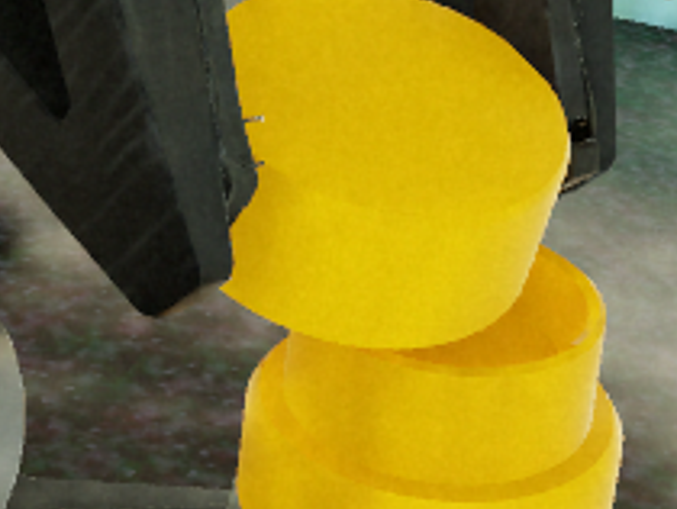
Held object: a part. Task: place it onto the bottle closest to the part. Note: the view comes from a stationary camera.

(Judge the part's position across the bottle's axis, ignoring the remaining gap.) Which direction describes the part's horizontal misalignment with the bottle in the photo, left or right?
Left

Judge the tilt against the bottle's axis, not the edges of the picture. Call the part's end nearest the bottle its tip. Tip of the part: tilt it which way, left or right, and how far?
8° to the right

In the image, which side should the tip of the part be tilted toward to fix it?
Right

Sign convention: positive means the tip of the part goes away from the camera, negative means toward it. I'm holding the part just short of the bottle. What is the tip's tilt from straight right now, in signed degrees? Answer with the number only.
12
